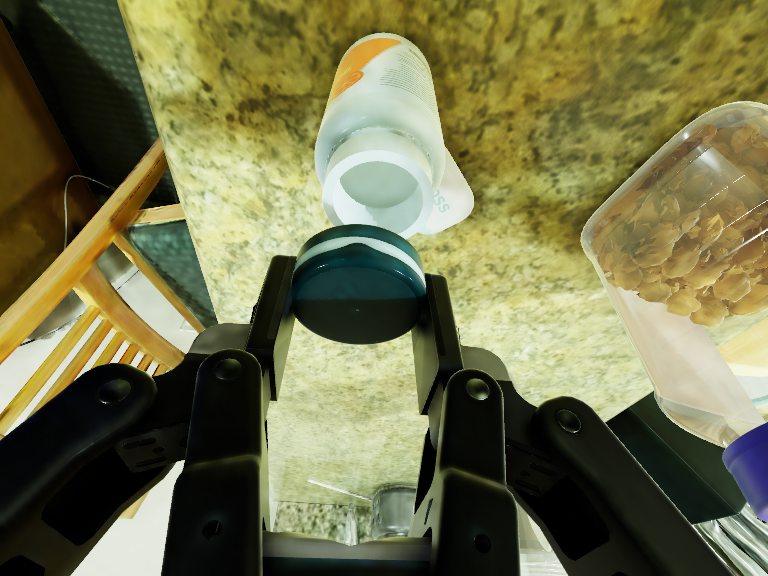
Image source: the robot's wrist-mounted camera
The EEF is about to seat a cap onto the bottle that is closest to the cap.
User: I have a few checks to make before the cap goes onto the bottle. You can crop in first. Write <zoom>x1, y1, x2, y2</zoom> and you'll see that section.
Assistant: <zoom>220, 110, 500, 390</zoom>
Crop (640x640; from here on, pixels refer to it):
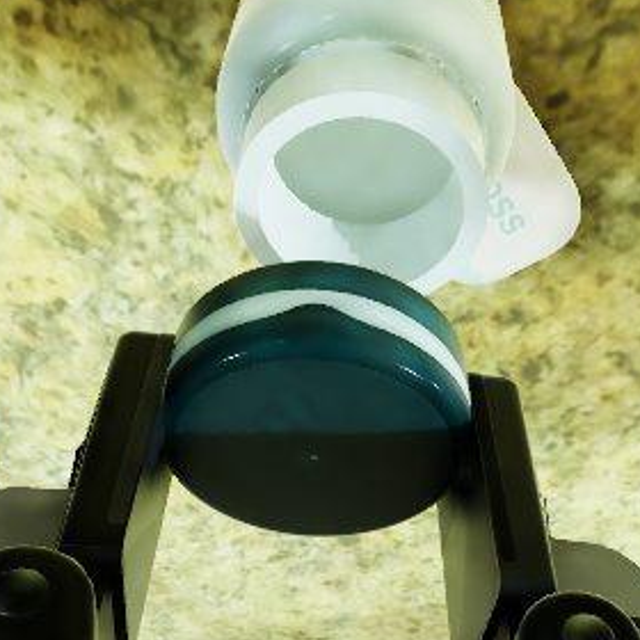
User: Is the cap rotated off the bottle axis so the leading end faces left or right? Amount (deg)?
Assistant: left, 1°
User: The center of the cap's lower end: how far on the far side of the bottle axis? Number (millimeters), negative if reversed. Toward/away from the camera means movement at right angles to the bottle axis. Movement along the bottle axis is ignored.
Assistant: 9
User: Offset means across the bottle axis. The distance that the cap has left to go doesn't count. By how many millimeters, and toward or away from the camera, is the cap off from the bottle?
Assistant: 9 mm away from the camera.
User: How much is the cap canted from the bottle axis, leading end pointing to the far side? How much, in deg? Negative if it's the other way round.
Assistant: 0
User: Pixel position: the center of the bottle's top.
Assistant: (361, 212)
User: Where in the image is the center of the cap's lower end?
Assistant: (320, 374)
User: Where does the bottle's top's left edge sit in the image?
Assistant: (232, 200)
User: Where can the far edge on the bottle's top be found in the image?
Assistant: (351, 308)
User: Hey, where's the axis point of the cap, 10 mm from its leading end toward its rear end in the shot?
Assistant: (316, 429)
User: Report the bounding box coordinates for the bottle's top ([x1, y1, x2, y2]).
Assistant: [234, 93, 488, 307]
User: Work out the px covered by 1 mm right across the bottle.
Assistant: 6.7
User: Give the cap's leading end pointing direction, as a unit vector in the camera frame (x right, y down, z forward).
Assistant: [0.01, -0.75, 0.66]
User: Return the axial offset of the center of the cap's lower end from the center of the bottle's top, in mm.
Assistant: 25 mm
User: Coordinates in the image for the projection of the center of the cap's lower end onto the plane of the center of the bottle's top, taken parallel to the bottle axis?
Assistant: (331, 260)
